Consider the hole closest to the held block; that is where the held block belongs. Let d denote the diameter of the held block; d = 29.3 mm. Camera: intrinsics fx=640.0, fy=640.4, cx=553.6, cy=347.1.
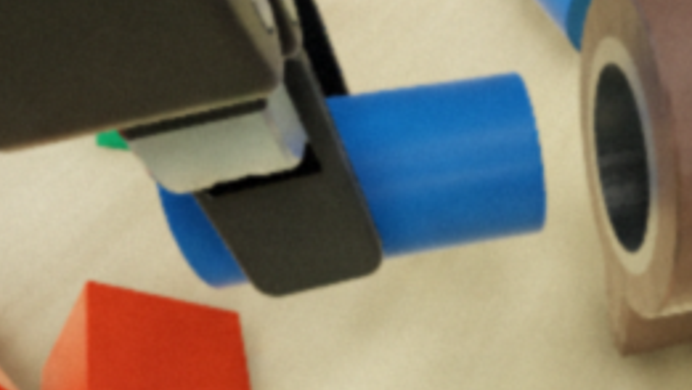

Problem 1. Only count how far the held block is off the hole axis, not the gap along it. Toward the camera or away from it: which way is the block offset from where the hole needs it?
Away

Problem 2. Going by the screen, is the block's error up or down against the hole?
The error is up on the screen.

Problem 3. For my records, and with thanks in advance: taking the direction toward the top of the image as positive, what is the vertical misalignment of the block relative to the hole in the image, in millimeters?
+3.6 mm

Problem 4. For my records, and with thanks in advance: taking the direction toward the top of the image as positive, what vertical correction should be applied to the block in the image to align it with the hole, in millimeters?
-3.6 mm
